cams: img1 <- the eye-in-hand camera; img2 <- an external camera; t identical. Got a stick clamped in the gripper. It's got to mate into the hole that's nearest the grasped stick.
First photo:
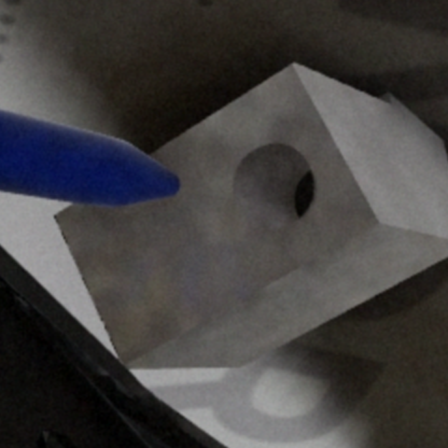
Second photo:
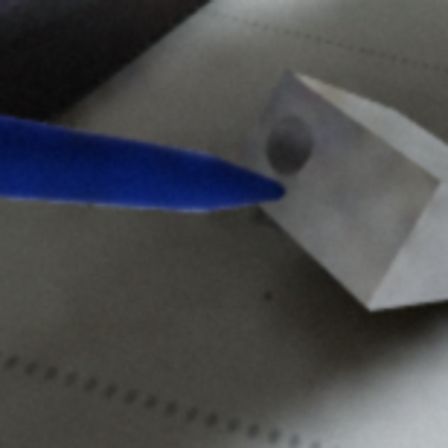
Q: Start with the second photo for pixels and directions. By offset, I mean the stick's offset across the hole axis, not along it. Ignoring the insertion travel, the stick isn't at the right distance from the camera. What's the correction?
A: Move it farther from the camera.

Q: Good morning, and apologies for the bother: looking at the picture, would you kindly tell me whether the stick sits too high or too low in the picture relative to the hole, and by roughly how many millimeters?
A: Too low, by 6.0 mm
